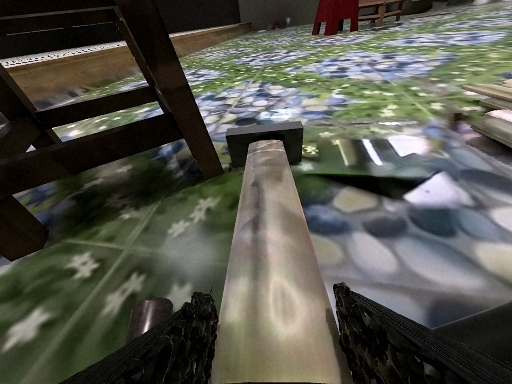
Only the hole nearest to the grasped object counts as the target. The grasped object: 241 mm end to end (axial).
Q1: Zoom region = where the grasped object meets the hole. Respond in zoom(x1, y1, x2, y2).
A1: zoom(190, 90, 350, 250)
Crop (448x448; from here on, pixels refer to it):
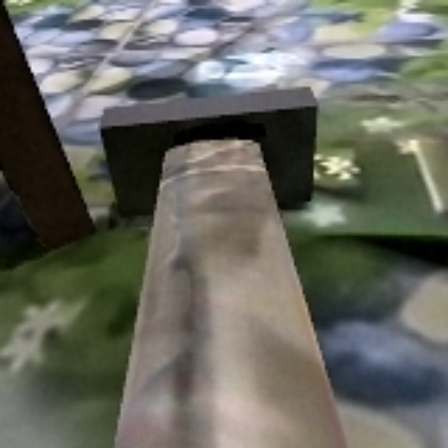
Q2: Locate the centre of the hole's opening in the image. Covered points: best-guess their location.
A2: [219, 132]
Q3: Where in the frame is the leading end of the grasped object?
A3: [211, 149]
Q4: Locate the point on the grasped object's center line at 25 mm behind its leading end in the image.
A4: [212, 165]
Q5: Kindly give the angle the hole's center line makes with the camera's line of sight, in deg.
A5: 27
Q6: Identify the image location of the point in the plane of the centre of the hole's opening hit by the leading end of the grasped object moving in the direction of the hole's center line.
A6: [211, 140]
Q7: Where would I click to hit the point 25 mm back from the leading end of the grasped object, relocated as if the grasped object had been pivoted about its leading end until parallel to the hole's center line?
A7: [213, 175]
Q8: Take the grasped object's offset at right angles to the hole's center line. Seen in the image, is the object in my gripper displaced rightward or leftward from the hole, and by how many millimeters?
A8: Leftward, 4.6 mm
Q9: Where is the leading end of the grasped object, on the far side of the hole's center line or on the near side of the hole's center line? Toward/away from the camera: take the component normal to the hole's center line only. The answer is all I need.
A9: Far side
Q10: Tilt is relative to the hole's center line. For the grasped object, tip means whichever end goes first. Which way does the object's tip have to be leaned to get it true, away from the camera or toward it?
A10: Toward
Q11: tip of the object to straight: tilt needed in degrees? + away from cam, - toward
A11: -11°
